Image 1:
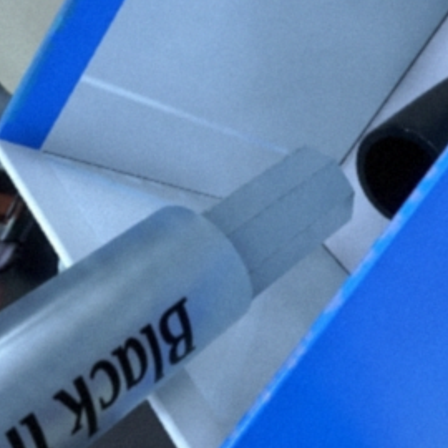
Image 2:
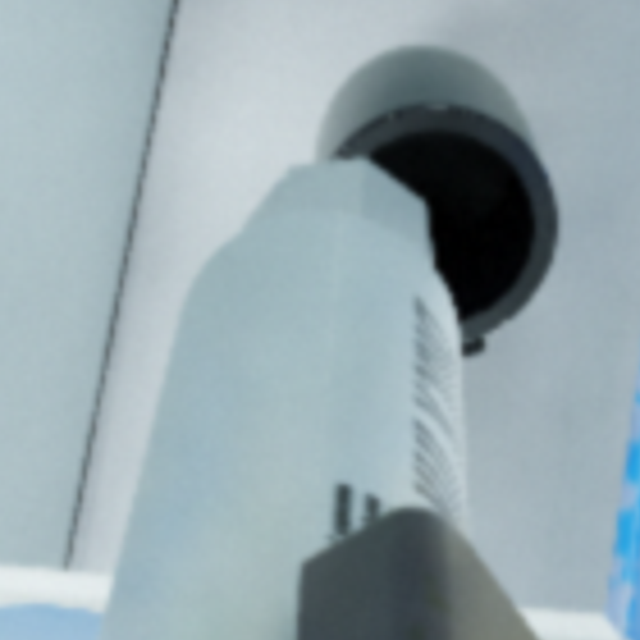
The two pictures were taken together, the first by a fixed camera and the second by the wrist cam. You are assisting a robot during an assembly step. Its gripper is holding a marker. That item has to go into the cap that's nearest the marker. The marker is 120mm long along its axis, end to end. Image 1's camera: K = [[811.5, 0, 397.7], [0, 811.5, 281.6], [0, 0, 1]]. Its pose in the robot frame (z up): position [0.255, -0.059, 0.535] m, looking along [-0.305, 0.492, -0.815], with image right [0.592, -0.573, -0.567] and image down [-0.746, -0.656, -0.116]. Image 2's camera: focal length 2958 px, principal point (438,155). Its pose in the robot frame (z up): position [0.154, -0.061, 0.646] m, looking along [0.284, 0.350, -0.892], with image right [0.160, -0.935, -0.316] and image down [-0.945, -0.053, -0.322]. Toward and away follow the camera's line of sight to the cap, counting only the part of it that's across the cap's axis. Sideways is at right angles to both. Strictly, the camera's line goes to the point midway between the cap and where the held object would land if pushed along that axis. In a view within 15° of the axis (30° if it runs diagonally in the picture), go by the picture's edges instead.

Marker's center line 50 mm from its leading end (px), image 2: (316,466)

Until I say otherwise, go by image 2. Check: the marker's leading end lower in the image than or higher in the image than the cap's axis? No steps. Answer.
Higher

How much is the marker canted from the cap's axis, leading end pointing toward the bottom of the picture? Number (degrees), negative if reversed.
-2

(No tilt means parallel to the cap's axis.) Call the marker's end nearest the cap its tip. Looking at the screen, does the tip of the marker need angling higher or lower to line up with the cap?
Lower
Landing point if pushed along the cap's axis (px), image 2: (338,202)
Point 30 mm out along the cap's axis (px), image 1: (312,257)
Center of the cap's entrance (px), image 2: (434,228)
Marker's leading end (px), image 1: (319,187)

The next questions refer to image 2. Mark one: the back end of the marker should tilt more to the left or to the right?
right

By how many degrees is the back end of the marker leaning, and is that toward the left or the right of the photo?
2°, toward the left.
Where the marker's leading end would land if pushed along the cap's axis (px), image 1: (369,148)
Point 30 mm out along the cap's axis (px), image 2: (447,320)
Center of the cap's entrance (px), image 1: (403,179)
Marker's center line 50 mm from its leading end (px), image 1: (99,350)
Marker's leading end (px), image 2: (339,250)
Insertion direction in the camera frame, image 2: [-0.04, -0.22, 0.98]
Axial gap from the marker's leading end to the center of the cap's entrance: 17.0 mm

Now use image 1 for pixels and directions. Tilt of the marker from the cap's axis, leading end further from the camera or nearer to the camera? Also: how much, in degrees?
Nearer, 3°
